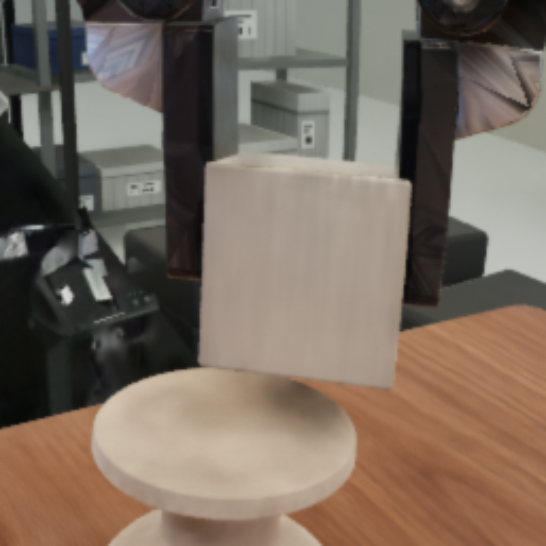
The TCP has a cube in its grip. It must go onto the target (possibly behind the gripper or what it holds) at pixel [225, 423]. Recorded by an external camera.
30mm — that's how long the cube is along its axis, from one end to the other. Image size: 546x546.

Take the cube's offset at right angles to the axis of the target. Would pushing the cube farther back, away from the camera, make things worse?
Yes

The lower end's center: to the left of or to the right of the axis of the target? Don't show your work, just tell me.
right

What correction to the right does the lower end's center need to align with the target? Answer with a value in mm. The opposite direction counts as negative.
-12

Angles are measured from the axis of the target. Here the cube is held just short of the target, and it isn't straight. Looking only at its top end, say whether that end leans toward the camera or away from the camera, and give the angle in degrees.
Away from the camera, 9°

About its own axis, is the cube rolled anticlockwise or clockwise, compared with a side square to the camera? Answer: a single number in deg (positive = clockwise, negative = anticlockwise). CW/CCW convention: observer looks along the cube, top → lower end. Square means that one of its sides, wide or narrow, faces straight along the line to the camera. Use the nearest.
4

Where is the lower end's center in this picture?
(303, 353)

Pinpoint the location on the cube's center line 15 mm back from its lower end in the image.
(311, 258)

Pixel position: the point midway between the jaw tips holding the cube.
(309, 272)

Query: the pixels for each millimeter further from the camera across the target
3.2

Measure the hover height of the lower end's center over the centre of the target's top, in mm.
9

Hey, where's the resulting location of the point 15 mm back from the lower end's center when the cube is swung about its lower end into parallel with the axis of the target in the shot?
(309, 262)

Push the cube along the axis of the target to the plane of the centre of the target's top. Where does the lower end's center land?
(299, 403)

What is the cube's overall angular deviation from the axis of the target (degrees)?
9
